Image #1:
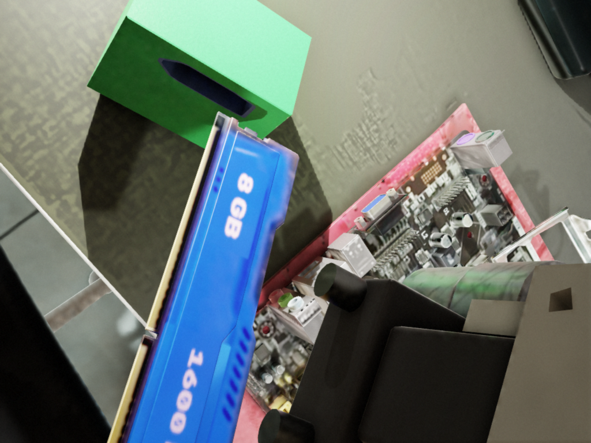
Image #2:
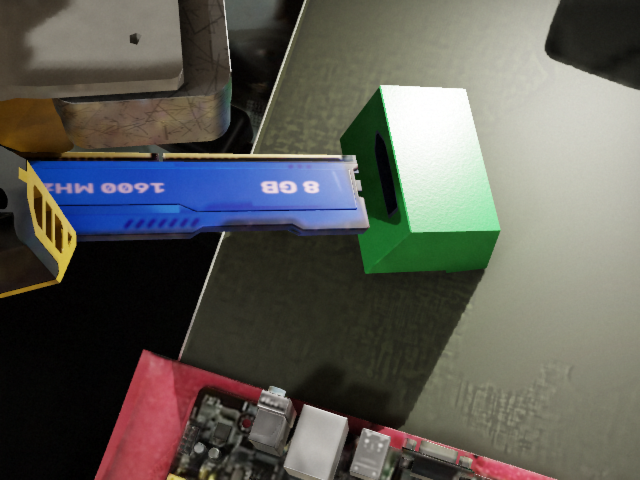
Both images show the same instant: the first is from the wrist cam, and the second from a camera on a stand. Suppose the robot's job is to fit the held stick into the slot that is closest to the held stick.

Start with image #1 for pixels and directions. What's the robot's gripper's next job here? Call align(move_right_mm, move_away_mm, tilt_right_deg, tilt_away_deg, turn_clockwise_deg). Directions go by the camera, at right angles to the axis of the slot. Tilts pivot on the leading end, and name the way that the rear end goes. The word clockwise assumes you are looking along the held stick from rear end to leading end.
align(-23.1, 12.2, 0, 0, 0)
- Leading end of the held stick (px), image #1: [258, 134]
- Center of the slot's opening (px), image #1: [206, 86]
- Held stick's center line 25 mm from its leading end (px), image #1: [241, 194]
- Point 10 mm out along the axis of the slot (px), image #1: [199, 106]
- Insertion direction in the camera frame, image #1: [0.19, -0.86, 0.48]
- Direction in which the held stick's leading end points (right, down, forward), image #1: [0.19, -0.86, 0.48]
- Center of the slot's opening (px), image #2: [384, 172]
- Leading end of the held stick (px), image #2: [361, 192]
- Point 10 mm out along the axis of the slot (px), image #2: [363, 171]
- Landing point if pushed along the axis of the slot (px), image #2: [411, 192]
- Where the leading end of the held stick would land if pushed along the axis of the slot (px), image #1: [271, 87]
